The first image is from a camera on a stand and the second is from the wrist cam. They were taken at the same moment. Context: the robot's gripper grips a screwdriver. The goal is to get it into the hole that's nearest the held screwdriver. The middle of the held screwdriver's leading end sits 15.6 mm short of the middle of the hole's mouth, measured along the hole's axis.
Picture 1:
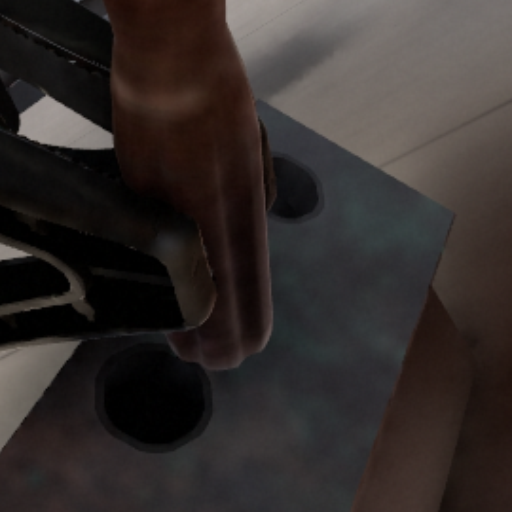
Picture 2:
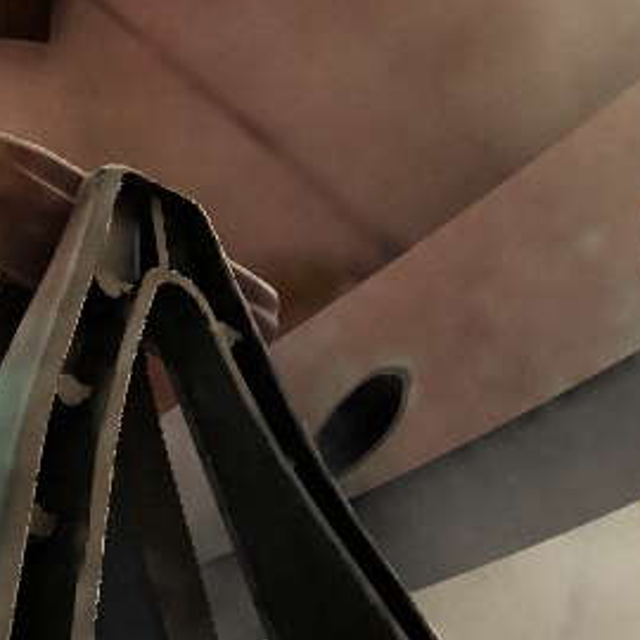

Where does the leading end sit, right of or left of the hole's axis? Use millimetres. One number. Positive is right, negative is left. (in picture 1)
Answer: 4.2

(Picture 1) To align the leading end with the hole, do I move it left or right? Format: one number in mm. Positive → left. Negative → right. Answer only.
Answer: 4.2

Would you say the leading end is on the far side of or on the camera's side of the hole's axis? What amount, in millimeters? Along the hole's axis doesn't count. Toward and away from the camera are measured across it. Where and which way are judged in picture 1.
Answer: 4.5 mm to the far side

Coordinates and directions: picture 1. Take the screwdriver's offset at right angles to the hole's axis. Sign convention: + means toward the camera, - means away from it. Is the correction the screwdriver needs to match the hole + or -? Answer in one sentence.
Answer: The correction is +.

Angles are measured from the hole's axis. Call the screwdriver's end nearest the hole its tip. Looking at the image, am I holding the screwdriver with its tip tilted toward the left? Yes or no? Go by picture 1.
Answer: No

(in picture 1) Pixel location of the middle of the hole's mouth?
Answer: [155, 395]

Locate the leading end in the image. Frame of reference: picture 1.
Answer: [220, 332]

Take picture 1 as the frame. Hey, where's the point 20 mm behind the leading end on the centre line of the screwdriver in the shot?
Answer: [204, 234]

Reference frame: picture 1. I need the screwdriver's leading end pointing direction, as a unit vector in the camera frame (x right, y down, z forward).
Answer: [0.00, 0.58, 0.81]

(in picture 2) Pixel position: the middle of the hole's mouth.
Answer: [357, 422]

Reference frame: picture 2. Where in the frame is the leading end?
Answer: [250, 340]

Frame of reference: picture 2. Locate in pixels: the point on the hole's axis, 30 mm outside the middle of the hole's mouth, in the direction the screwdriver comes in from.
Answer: [176, 267]

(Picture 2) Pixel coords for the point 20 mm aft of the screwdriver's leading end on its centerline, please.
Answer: [125, 270]

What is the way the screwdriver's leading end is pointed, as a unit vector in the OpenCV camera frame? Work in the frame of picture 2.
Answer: [0.78, 0.46, 0.42]

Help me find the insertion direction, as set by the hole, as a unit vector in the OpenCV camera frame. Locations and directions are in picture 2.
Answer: [0.76, 0.64, 0.11]

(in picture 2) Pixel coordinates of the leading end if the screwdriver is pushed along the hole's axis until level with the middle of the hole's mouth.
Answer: [337, 414]

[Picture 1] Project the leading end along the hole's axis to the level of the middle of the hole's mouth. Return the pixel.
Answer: [193, 383]
